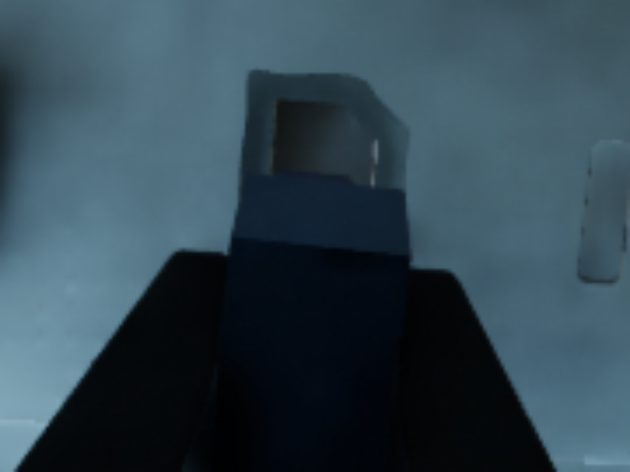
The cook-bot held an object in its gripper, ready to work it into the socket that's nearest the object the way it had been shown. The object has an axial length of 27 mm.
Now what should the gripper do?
Swing the object's rear end 3 deg away from the viewer, pivoting on its leading end. Shift the object 1.8 mm away from the viewer. Then slide it straight in.
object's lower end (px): [314, 270]
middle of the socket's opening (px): [320, 196]
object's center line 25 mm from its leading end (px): [305, 384]
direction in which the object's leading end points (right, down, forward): [0.03, -0.22, 0.98]
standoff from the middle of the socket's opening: 24.5 mm
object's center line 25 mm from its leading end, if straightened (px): [305, 401]
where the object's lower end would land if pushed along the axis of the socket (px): [319, 177]
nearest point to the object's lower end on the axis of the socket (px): [314, 291]
